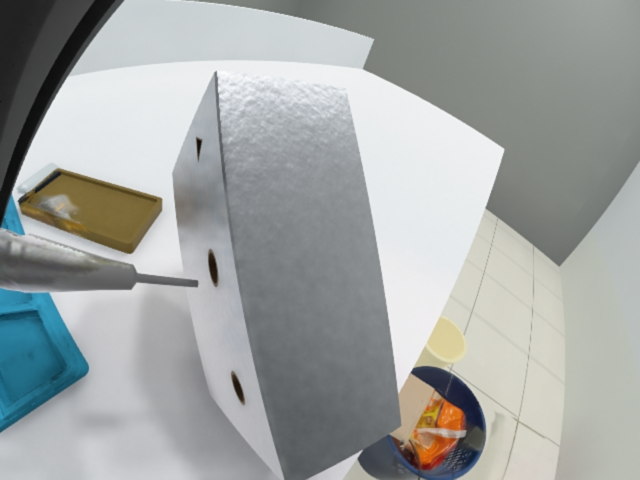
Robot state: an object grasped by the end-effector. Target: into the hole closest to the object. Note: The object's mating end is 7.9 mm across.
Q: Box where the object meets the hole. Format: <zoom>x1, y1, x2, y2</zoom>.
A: <zoom>110, 210, 250, 350</zoom>
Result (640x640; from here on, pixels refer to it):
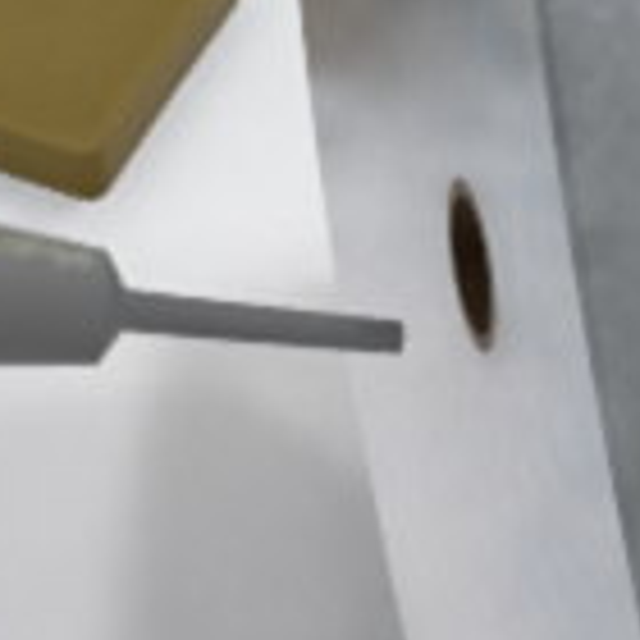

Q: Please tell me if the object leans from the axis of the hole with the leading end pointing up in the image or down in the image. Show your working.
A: Leading end at (399, 337)
20 mm back along its center line: (65, 302)
If it were straight, that would be at (68, 391)
The difference has a component of 87.6 px up in the image
At about 18.31 px/mm, that's 87.6 / 18.31 = 4.8 mm
Its rear end leans asin(4.8 / 20) = 14° that way, so its leading end points down in the image
So: Down

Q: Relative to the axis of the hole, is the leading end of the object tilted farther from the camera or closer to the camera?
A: Farther

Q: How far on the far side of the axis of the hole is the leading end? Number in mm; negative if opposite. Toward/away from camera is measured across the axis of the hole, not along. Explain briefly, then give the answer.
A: Leading end at (399, 337), hole at (470, 265)
Gap along the axis ≈ 4.9 mm
Pushed straight in, it lands at (477, 324)
Its miss has a component of 2.5 px farther from the camera
Scale that way ≈ 3.78 px/mm
Offset = 2.5 / 3.78 = 0.7 mm
So: +0.7
